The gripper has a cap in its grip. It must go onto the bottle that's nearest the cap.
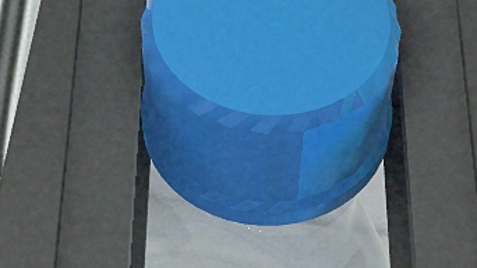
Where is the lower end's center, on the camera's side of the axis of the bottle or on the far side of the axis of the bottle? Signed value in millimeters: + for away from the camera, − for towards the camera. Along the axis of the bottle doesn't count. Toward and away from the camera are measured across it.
1
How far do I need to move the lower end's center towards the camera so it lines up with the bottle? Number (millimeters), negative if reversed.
1
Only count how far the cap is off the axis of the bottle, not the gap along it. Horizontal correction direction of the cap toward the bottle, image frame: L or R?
R
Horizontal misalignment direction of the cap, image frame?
left
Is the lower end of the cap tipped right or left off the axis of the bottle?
right
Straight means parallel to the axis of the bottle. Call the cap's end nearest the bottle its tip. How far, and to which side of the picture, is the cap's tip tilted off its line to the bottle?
7° to the right
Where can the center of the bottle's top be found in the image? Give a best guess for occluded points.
[273, 146]
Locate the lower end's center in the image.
[266, 117]
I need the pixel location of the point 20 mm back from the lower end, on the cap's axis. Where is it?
[271, 22]
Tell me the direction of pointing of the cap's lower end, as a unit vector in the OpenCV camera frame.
[-0.06, 0.59, 0.80]
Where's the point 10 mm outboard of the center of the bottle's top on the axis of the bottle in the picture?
[285, 104]
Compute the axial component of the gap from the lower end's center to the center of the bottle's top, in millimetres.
4 mm
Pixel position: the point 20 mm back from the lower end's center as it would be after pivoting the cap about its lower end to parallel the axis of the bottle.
[292, 25]
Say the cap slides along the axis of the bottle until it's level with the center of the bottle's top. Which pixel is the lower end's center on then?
[262, 135]
